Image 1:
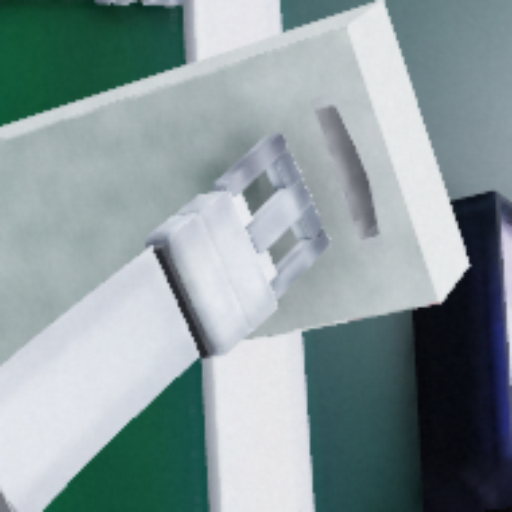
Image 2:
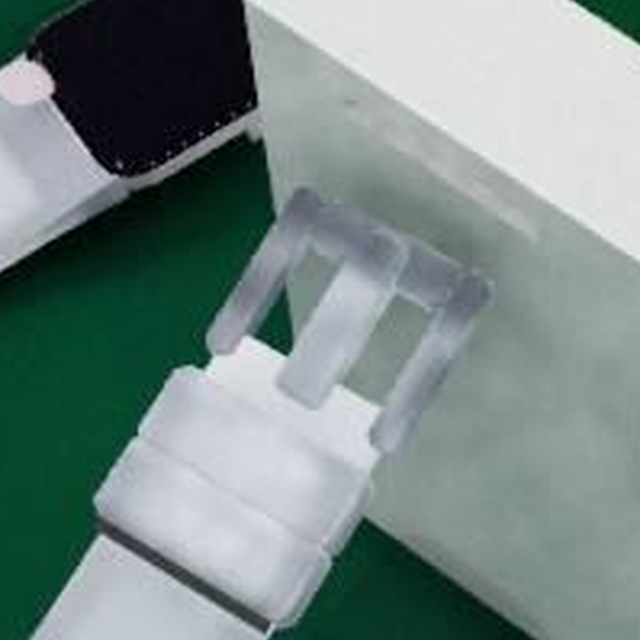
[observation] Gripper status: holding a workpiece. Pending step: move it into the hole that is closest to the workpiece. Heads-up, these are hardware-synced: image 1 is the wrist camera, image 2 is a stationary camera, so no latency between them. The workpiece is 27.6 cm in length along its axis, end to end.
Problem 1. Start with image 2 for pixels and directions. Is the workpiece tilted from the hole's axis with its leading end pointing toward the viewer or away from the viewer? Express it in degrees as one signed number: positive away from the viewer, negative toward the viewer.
-9.8
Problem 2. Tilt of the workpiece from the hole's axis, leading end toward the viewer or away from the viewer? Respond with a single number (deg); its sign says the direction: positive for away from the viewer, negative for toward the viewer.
-9.8
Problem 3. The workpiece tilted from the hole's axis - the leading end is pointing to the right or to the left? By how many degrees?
left, 7.6°
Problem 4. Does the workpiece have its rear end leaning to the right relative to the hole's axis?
yes
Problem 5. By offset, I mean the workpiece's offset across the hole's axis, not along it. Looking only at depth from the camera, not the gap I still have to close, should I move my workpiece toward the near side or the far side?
Toward the near side.
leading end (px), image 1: (305, 188)
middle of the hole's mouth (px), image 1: (351, 172)
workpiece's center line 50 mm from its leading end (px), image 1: (120, 346)
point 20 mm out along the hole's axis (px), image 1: (305, 216)
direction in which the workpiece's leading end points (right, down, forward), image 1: [0.61, -0.52, 0.60]
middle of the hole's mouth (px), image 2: (436, 162)
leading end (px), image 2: (403, 229)
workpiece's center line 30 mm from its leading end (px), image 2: (216, 514)
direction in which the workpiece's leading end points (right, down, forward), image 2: [0.54, -0.81, 0.22]
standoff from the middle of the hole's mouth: 4.6 mm
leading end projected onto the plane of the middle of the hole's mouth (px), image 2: (434, 192)
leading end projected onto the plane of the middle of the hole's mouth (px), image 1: (315, 178)
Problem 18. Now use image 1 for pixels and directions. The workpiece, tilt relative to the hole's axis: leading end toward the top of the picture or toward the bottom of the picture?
up
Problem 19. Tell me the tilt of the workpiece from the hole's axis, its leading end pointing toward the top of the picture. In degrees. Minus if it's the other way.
8.5
